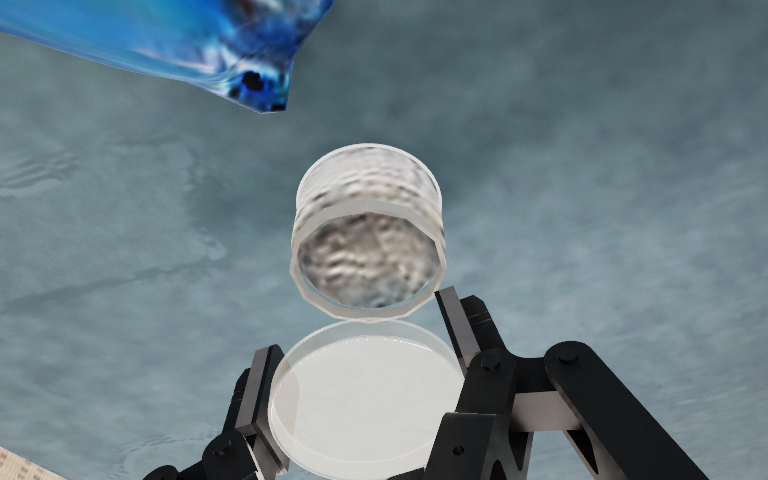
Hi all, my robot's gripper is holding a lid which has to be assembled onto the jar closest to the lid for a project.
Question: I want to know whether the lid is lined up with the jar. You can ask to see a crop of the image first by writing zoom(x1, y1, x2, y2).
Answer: zoom(180, 80, 580, 480)
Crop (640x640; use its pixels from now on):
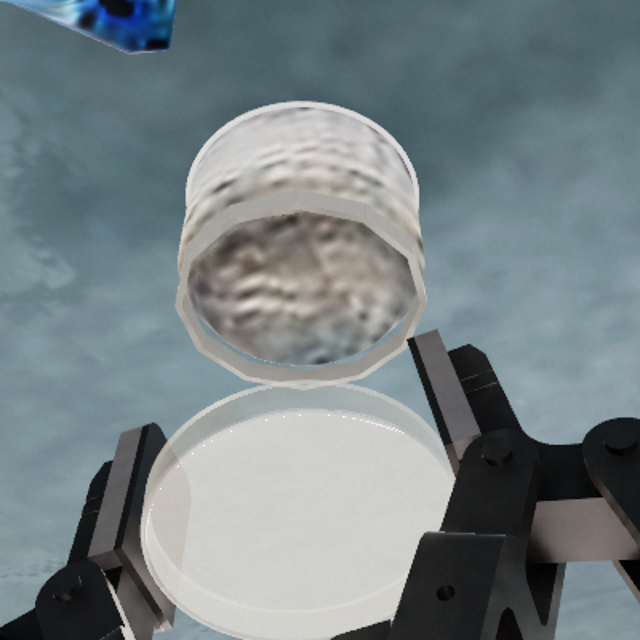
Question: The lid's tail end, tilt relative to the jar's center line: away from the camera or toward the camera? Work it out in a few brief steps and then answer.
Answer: Leading end at (302, 506)
10 mm back along its center line: (305, 546)
If it were straight, that would be at (301, 554)
The difference has a component of 6.1 px toward the camera
At about 3.11 px/mm, that's 6.1 / 3.11 = 2.0 mm
Its tail end leans asin(2.0 / 10) = 12° that way, so its leading end points away from the camera
=> Toward
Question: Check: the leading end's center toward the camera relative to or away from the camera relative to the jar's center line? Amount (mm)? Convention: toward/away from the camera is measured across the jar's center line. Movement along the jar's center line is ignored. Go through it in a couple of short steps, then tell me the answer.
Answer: Leading end at (302, 506), jar at (301, 305)
Gap along the axis ≈ 36.9 mm
Pushed straight on, it lands at (304, 362)
Its miss has a component of 57.8 px away from the camera
Scale that way ≈ 3.33 px/mm
Offset = 57.8 / 3.33 = 17.4 mm
=> 17.4 mm away
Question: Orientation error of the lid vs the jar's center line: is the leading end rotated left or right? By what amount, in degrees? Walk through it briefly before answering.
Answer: Leading end at (302, 506)
10 mm back along its center line: (305, 546)
If it were straight, that would be at (301, 554)
The difference has a component of 3.5 px right
At about 5.59 px/mm, that's 3.5 / 5.59 = 0.6 mm
Its tail end leans asin(0.6 / 10) = 3° that way, so its leading end points left
=> 3° left
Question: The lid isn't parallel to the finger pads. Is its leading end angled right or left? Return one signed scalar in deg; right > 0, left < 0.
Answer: 0
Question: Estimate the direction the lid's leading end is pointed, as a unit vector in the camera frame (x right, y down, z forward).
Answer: [-0.08, -0.48, 0.88]
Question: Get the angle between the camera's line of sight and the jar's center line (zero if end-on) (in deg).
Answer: 43
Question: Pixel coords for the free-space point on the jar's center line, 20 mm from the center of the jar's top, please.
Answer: (299, 376)
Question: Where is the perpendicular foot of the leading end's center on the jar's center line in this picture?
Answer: (298, 448)
